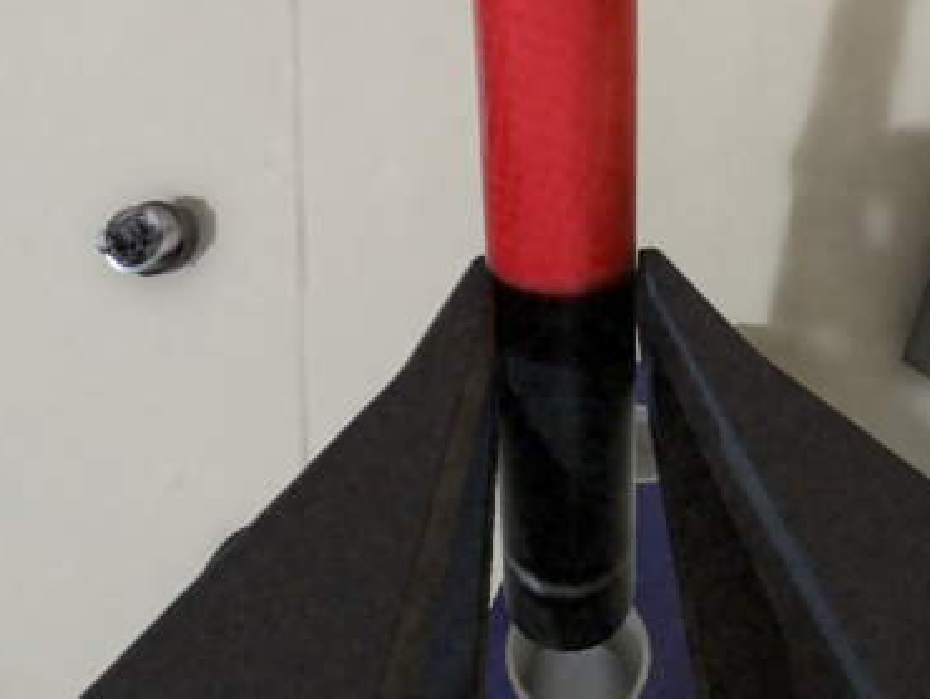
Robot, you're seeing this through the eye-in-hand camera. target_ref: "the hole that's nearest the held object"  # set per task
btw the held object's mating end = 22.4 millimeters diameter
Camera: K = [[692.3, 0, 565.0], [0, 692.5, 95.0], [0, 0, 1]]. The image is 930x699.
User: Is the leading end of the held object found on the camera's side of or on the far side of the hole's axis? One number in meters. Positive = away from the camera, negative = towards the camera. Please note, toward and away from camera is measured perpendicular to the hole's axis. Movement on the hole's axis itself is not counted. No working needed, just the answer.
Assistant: -0.002
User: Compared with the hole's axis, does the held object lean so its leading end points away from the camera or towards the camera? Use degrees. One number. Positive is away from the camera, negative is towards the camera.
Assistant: 0
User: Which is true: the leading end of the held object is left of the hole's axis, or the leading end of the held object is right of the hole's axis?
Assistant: left
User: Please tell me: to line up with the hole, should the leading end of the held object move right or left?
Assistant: right
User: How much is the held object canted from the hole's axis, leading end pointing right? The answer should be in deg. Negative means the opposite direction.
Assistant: 1
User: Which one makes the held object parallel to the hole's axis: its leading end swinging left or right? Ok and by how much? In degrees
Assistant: left, 1°
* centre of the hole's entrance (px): [577, 646]
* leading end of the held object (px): [569, 592]
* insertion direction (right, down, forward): [0.00, 0.96, 0.26]
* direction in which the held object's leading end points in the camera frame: [0.02, 0.97, 0.26]
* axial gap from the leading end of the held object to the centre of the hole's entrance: 0.015 m
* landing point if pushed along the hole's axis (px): [569, 658]
